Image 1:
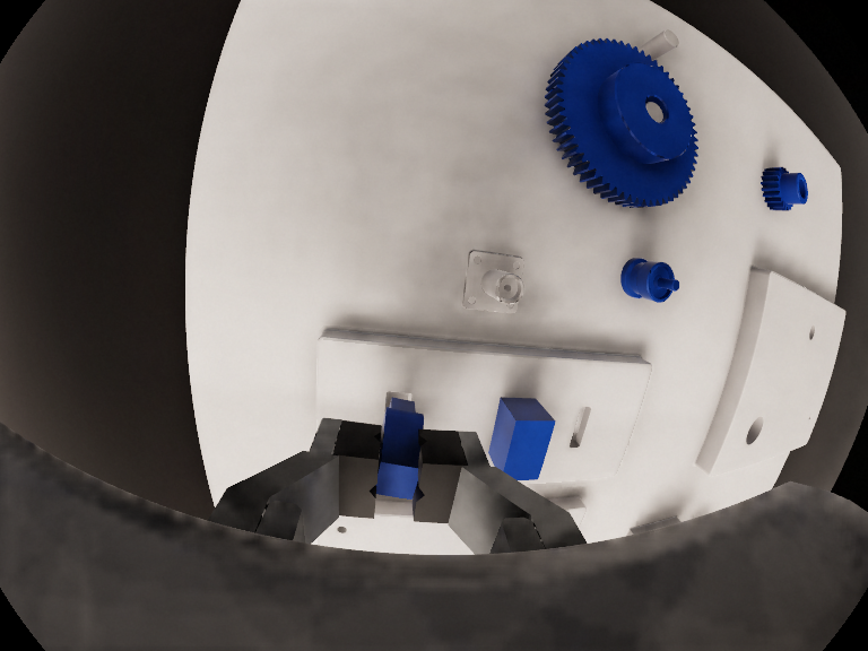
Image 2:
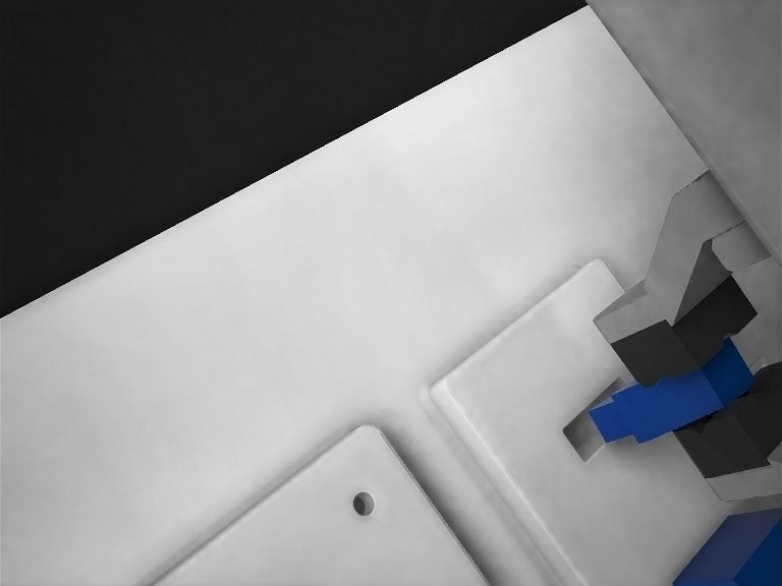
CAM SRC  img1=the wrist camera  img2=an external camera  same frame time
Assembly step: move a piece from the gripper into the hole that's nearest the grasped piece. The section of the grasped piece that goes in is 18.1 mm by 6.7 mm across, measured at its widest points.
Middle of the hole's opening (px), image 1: (396, 421)
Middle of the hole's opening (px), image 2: (603, 417)
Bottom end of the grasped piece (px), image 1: (396, 426)
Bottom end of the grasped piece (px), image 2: (628, 405)
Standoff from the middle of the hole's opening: 6 mm
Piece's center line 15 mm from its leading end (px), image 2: (681, 386)

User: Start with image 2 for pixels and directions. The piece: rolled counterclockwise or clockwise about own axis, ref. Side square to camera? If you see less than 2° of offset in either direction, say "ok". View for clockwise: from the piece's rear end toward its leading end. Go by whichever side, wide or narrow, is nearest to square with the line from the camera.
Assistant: Counterclockwise
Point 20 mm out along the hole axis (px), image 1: (397, 457)

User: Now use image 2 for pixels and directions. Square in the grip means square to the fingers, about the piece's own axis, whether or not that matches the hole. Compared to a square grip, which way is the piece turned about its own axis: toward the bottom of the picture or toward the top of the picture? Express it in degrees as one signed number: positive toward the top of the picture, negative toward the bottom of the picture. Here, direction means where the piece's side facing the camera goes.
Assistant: 6.3
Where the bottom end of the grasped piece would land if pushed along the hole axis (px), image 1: (396, 416)
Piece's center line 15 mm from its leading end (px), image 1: (396, 455)

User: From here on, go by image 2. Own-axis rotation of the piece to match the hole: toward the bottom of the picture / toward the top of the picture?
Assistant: Down

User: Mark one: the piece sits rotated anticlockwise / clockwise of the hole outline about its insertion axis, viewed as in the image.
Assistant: clockwise
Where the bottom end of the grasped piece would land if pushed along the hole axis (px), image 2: (607, 412)

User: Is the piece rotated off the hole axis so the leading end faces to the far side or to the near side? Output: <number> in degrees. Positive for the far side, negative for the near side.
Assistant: 0.2

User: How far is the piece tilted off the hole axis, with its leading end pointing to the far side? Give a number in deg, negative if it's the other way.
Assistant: 0.2
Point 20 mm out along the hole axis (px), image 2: (673, 394)

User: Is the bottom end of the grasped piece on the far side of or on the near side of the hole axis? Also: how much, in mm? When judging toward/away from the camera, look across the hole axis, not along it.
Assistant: 1 mm to the far side
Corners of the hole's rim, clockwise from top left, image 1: (386, 391), (411, 393), (405, 448), (382, 446)
